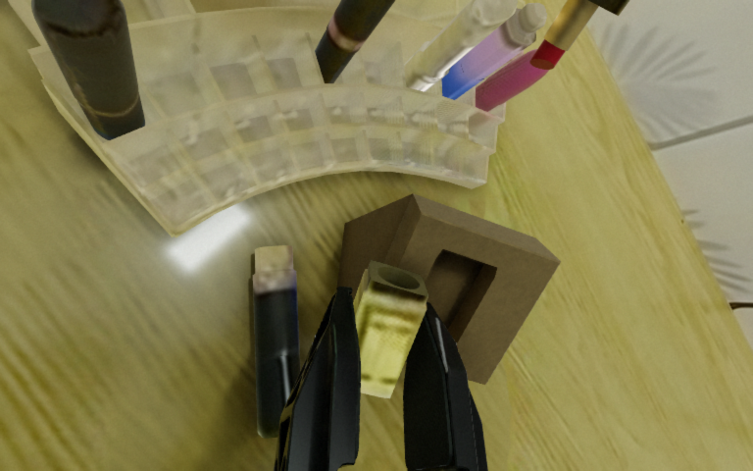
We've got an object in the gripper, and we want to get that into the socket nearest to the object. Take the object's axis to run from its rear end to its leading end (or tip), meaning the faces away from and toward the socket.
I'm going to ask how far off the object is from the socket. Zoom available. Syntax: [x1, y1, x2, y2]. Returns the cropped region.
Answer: [150, 31, 590, 471]
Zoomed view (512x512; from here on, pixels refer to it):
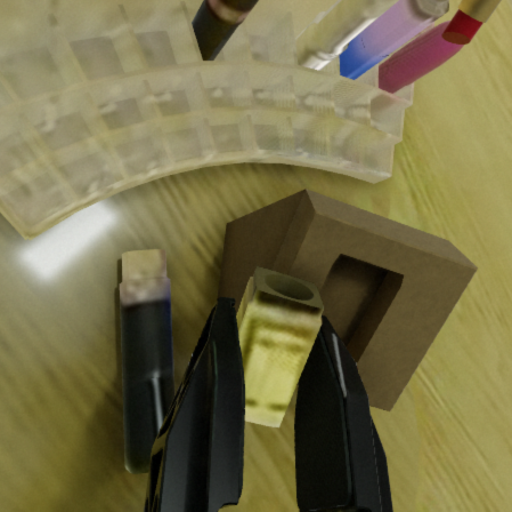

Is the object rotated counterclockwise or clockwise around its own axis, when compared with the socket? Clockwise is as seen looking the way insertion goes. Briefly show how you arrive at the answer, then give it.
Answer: Across its leading end, its midline runs from (234, 319) to (296, 337)
Matched to the socket, that would run from (234, 318) to (295, 337)
So it's rolled about 2° counterclockwise
So: counterclockwise

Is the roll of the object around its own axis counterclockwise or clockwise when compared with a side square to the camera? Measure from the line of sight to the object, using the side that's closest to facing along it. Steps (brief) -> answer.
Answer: Across its leading end, its midline runs from (234, 319) to (296, 337)
Square to the camera, that would run from (233, 331) to (297, 324)
So it's rolled about 24° clockwise
So: clockwise

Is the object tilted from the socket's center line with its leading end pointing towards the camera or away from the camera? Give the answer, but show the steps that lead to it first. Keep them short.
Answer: If it were straight, the object would be seen about 34° from end-on
It's seen about 28° from end-on
Its rear end leans 34 - 28 = 6° towards the camera, so its leading end points away from the camera
So: away

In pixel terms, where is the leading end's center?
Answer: (265, 328)

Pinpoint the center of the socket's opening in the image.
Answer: (345, 318)

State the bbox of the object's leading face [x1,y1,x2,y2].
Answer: [216, 264, 317, 386]

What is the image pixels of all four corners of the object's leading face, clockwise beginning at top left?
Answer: (253, 264), (317, 283), (276, 386), (216, 371)

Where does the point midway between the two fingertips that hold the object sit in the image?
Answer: (271, 309)

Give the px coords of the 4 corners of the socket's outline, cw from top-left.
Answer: (338, 252), (406, 275), (351, 376), (288, 357)

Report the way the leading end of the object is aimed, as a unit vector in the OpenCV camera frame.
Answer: [-0.05, -0.29, 0.96]

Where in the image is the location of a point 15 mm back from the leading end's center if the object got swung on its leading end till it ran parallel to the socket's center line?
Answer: (267, 357)
